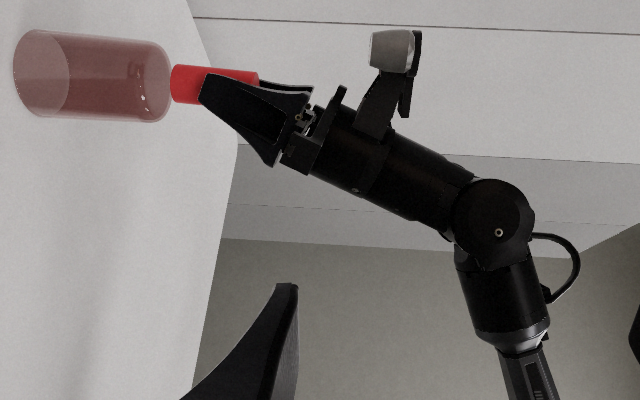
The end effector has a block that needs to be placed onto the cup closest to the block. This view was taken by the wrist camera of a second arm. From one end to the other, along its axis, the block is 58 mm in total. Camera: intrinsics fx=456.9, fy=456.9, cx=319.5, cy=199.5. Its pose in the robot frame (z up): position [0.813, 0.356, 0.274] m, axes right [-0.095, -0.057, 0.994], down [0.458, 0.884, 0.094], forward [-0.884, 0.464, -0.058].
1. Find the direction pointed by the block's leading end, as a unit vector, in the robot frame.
[0.00, -0.02, -1.00]
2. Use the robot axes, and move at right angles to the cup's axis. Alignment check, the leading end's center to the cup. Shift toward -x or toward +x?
-x
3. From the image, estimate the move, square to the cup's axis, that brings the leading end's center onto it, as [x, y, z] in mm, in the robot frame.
[-10.8, 4.0, 0.0]
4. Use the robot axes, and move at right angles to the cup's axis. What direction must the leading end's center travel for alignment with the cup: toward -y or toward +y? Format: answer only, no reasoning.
+y
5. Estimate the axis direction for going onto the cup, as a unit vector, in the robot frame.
[0.00, 0.00, -1.00]
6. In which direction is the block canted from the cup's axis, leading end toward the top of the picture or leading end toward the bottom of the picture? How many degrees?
up, 1.1°
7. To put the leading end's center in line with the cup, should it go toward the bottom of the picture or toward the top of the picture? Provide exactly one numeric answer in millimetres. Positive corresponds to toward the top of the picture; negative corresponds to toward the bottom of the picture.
-1
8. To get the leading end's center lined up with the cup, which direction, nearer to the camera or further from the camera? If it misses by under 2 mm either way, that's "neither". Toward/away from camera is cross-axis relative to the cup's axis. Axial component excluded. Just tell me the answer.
further
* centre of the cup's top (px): (160, 83)
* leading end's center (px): (176, 83)
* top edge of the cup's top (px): (160, 45)
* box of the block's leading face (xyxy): [169, 63, 183, 102]
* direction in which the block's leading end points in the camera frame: [-0.99, -0.11, 0.05]
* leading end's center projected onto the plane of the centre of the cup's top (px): (153, 81)
